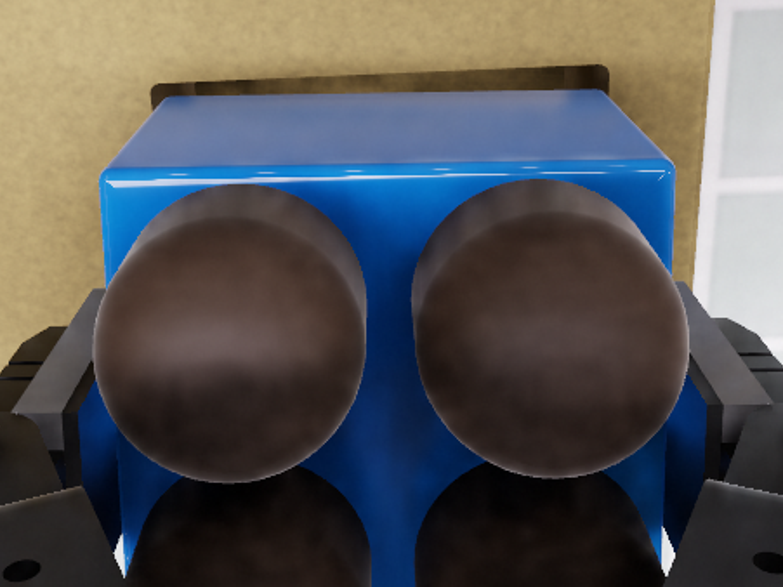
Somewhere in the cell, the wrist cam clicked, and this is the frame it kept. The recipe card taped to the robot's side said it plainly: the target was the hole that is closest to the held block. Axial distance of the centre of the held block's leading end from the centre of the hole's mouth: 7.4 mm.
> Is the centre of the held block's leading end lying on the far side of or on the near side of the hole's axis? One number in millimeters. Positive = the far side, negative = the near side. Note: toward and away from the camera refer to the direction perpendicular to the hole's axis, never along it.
0
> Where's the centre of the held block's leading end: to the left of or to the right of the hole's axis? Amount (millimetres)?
0 mm
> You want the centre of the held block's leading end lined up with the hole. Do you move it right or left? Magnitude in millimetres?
0 mm
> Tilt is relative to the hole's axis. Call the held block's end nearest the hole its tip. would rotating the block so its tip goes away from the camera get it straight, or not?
no
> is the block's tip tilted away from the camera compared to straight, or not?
yes
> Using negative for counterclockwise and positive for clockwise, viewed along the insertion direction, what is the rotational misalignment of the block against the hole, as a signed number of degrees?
+2°
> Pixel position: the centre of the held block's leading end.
[386, 302]
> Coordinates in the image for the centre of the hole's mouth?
[387, 271]
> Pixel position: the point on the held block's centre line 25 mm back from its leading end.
[389, 380]
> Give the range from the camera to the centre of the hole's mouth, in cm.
17.3 cm
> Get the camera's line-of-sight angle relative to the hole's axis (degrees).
32
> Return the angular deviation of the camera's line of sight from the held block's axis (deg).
22
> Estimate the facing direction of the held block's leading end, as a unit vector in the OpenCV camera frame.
[0.00, -0.20, 0.98]
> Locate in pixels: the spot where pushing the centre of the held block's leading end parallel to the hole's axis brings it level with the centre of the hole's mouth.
[385, 274]
